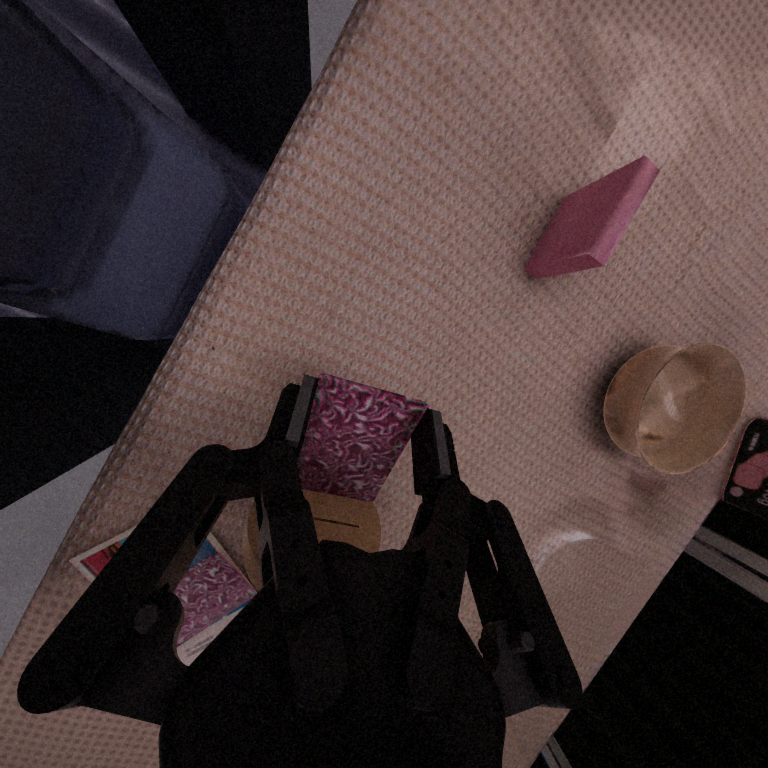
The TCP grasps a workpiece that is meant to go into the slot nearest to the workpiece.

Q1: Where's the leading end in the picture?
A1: (329, 494)
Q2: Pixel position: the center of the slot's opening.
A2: (319, 519)
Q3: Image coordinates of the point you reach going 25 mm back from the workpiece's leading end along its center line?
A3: (340, 469)
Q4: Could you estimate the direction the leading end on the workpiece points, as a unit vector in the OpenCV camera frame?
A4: [-0.36, 0.77, 0.52]
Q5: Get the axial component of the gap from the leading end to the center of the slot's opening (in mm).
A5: 33.1
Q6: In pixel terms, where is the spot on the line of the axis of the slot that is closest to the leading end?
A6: (333, 489)
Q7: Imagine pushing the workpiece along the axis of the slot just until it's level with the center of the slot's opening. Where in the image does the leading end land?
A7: (316, 524)
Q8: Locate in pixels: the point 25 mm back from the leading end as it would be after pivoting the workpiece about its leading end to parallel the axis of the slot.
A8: (341, 467)
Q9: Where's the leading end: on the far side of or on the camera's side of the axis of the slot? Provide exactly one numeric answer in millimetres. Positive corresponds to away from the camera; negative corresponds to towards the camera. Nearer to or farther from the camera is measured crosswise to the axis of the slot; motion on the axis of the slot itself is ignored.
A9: -4.5
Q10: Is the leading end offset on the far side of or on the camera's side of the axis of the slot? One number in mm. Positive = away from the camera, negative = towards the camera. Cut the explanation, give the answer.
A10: -4.5
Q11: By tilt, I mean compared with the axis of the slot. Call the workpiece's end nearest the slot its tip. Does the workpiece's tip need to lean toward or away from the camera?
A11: It needs to lean toward the camera.
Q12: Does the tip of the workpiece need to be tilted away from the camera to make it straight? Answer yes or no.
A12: no
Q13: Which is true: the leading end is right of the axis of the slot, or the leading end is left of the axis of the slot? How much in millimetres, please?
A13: 0.7 mm left
